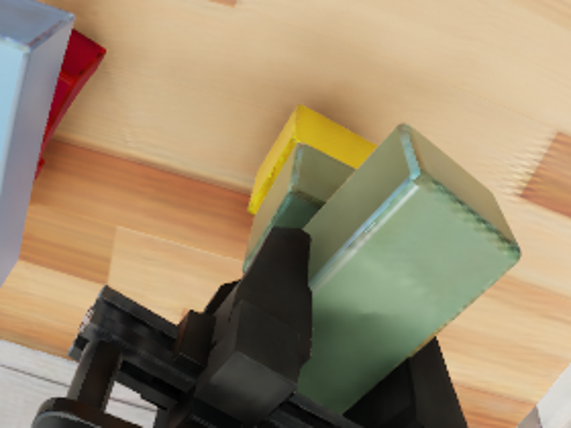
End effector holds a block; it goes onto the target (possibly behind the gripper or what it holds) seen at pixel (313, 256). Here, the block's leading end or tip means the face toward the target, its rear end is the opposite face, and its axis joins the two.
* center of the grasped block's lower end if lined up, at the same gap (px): [312, 270]

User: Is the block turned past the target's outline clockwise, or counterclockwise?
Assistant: clockwise

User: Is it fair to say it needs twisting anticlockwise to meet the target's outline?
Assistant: Yes
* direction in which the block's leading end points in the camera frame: [-0.04, -0.61, 0.79]

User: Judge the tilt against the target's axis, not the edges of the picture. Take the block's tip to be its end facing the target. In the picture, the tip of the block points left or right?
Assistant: left

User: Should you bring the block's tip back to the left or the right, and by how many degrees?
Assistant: The right, 3.2°
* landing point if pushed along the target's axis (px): [330, 267]
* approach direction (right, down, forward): [0.02, -0.66, 0.75]

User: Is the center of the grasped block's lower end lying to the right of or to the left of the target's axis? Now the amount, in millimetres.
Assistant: 4.4 mm right
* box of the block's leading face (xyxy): [188, 116, 494, 404]
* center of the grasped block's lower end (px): [329, 280]

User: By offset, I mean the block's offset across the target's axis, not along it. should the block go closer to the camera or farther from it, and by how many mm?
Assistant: closer to the camera, 2.9 mm

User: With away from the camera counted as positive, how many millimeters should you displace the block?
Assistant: -2.9 mm

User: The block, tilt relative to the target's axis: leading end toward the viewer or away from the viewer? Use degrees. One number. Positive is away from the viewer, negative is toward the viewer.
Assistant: +3.8

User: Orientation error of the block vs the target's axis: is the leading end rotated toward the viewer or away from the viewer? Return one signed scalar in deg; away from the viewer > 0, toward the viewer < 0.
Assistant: +3.8
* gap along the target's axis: 5.8 mm
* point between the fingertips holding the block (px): [329, 301]
